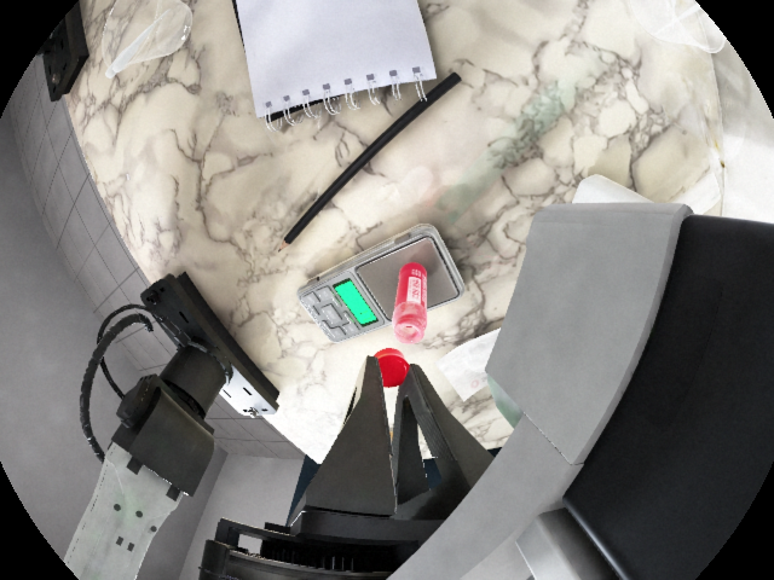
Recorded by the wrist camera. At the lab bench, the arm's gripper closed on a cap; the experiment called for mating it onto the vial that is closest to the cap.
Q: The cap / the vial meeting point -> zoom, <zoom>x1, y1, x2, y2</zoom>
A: <zoom>340, 270, 470, 400</zoom>
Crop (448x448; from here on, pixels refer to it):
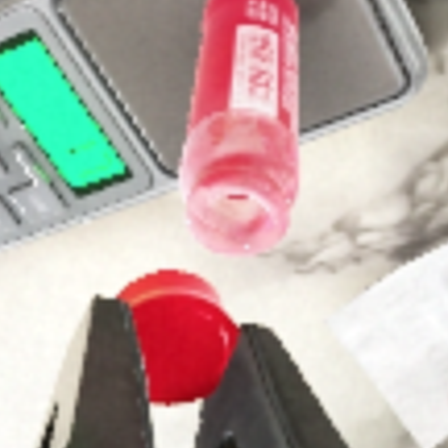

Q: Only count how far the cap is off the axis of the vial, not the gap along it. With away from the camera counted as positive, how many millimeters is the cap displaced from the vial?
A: 5.1 mm

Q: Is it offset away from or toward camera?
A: Away

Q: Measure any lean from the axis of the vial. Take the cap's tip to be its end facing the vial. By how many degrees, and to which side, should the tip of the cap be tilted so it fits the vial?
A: 10.5° to the right

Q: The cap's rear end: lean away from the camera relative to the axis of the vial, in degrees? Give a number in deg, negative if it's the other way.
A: -13.8

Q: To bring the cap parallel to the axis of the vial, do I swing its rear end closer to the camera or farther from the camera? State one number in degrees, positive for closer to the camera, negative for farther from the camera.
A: -13.8
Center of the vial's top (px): (236, 221)
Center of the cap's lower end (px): (166, 316)
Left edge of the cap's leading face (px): (108, 315)
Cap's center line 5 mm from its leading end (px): (169, 337)
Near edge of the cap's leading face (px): (168, 267)
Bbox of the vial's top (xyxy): [184, 180, 289, 259]
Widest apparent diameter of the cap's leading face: 116 px
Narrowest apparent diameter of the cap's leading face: 94 px
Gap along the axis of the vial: 16.0 mm
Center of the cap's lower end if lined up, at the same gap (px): (230, 298)
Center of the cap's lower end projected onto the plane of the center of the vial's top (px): (177, 239)
